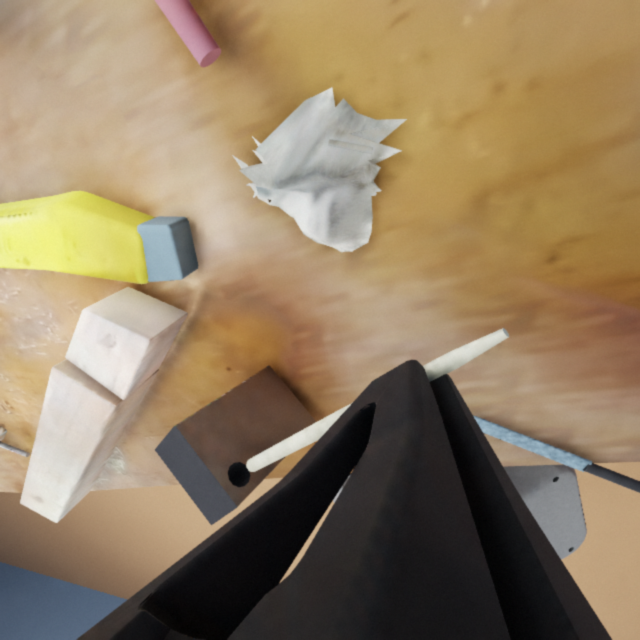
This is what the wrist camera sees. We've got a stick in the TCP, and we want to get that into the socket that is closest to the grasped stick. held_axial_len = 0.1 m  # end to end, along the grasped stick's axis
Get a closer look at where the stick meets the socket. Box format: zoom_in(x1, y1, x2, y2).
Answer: zoom_in(220, 430, 320, 530)
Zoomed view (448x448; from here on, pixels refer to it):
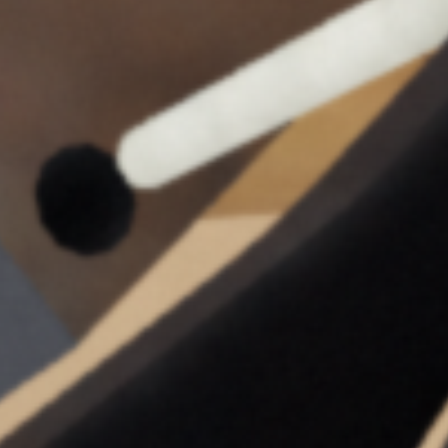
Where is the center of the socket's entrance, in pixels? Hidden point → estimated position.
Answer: (86, 198)
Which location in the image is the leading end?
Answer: (144, 157)
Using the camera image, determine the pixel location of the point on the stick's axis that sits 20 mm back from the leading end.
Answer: (278, 86)
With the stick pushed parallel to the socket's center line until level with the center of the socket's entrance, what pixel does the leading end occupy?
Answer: (90, 200)
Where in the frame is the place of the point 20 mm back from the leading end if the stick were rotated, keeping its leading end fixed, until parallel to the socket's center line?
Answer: (273, 55)
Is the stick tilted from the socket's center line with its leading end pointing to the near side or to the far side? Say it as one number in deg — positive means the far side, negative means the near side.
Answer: 3
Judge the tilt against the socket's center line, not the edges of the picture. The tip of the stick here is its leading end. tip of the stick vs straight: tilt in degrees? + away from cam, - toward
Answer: +3°
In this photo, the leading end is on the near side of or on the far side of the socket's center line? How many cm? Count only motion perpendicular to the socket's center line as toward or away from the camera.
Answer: 0.0 cm
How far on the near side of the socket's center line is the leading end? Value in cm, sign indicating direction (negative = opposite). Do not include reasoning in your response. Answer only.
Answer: 0.0
